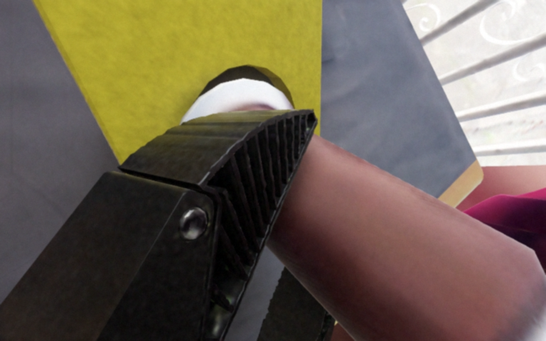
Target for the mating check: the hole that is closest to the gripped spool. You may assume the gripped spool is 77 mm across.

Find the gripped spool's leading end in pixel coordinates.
(242, 150)
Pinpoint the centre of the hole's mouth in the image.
(250, 137)
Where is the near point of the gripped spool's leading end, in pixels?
(179, 122)
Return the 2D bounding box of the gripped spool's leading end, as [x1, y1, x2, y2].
[172, 78, 293, 206]
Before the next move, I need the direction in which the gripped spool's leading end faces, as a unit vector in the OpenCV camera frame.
[-0.59, -0.45, 0.67]
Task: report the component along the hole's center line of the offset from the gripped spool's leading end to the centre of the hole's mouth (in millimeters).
7.0 mm
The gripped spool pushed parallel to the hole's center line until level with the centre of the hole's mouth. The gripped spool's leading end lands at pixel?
(235, 146)
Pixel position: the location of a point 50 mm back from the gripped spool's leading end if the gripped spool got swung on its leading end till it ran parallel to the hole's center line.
(308, 183)
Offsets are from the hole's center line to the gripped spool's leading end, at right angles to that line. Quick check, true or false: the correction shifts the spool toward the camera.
False
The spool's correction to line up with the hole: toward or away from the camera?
Away
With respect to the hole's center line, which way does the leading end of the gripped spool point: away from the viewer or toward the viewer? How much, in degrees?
away, 1.3°
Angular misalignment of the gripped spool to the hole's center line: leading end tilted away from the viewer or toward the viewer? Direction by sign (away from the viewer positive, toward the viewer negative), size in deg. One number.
1.3
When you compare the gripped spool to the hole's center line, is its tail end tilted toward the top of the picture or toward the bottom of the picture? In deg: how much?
down, 6.6°
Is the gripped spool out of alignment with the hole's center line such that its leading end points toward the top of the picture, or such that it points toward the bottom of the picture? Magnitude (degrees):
up, 6.6°
